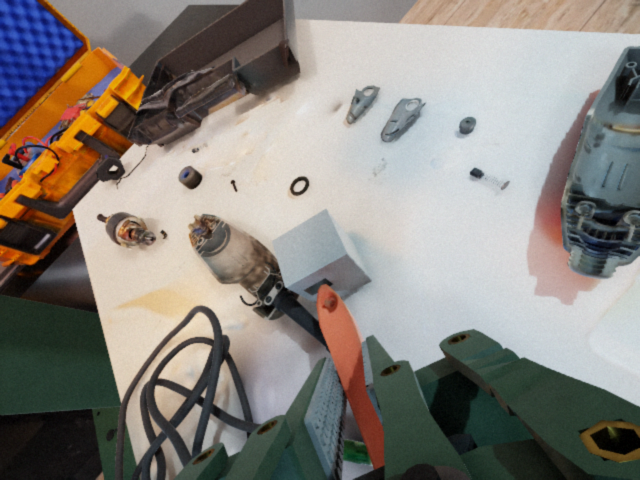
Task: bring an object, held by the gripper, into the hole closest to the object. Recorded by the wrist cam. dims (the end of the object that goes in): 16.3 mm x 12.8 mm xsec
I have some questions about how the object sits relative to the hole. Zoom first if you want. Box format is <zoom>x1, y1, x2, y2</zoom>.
<zoom>240, 230, 380, 370</zoom>
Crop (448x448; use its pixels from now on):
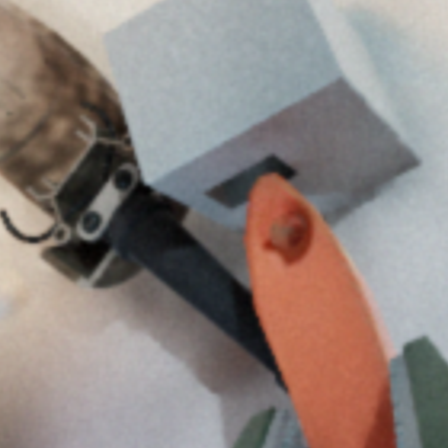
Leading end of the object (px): (274, 189)
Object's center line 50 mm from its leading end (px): (347, 415)
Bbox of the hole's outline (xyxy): [201, 153, 299, 210]
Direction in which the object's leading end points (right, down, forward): [-0.23, -0.64, 0.73]
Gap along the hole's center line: 3.4 mm
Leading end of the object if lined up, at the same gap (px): (256, 197)
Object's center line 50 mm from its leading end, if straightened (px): (366, 430)
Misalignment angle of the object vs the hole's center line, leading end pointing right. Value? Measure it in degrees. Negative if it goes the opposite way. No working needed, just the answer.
2
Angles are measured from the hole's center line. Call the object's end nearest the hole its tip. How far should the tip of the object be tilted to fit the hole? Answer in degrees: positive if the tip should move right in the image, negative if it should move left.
-2°
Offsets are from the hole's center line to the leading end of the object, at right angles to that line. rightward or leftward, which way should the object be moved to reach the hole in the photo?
leftward
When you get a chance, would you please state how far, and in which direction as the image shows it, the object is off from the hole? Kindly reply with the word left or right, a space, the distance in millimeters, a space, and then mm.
right 4.1 mm
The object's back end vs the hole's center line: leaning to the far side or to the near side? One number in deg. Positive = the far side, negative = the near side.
-13
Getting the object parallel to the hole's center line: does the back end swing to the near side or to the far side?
Far side
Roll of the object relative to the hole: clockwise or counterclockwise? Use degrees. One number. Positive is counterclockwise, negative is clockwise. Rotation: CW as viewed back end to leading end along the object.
-8
